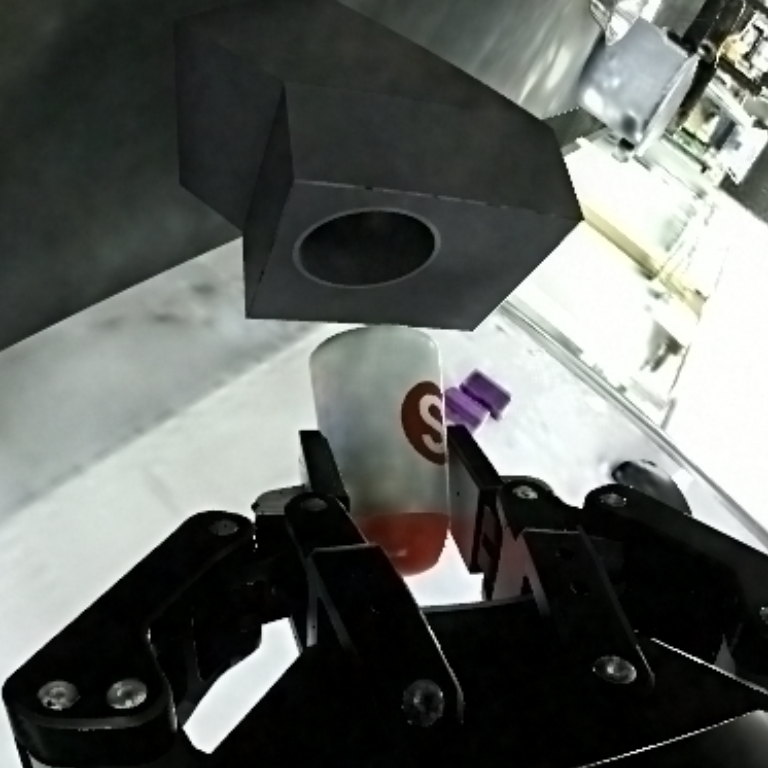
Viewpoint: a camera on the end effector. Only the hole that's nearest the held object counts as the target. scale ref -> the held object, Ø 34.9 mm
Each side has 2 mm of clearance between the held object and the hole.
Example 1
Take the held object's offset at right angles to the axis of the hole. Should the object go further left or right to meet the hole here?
right
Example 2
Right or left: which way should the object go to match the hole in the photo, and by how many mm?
Right, 1.8 mm
